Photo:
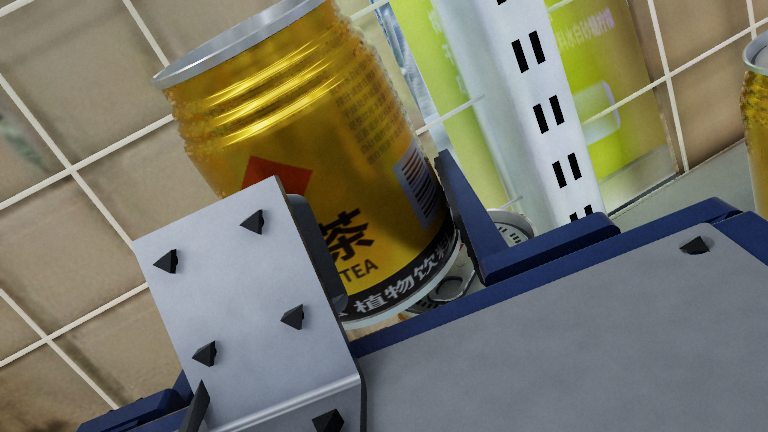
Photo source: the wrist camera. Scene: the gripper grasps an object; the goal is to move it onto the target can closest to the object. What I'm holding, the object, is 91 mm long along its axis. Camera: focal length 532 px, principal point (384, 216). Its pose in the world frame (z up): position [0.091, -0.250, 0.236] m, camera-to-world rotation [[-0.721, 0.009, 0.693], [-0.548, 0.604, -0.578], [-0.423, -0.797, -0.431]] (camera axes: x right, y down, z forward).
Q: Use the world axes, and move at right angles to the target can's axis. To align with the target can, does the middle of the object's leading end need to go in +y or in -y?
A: -y
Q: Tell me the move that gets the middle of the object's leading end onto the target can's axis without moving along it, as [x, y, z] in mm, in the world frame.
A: [-21.7, -17.0, 0.0]
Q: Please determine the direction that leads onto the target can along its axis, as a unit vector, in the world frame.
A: [0.00, 0.00, -1.00]
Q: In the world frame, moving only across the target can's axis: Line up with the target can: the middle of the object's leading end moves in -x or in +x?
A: -x
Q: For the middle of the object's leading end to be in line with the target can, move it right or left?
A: Right
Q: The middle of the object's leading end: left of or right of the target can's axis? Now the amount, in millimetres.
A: Left, 27.1 mm
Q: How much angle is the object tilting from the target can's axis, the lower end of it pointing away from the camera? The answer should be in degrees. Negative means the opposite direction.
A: +1.7
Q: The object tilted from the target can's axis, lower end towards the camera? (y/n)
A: No
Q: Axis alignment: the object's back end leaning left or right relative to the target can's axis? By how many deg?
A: Left, 0.6°
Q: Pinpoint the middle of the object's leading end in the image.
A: (377, 263)
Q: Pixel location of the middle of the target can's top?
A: (457, 255)
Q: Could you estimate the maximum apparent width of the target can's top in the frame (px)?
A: 164 px
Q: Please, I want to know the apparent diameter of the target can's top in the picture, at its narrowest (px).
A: 90 px
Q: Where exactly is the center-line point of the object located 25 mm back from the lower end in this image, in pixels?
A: (346, 209)
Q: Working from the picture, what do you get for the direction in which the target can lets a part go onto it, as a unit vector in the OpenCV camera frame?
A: [0.42, 0.80, 0.43]
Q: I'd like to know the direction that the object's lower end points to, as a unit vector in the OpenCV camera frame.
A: [0.43, 0.78, 0.46]
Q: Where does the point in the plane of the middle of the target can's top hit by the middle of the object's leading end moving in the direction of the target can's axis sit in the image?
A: (388, 282)
